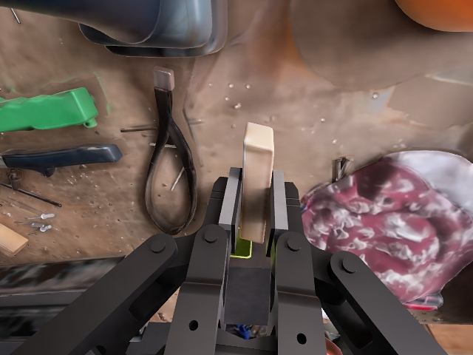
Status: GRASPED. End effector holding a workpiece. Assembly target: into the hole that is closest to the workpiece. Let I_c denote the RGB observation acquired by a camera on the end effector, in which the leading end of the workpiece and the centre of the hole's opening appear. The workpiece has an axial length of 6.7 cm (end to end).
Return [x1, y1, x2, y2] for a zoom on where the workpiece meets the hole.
[150, 100, 350, 300]
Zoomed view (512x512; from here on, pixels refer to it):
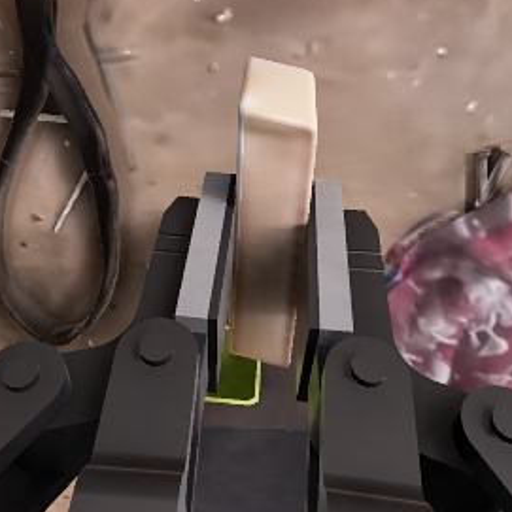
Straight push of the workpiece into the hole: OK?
Not yet. Tilt the workpiece's rear end 7° left and 11° farther from the camera, pivoting on its leading end. Move the workpiece 11 mm left and 4 mm farther from the camera. Then guide it straight in.
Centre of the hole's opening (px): (219, 360)
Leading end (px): (261, 332)
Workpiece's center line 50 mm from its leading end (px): (278, 165)
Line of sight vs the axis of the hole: 47°
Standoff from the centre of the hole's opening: 11 mm
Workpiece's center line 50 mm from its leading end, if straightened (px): (240, 143)
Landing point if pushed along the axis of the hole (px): (265, 367)
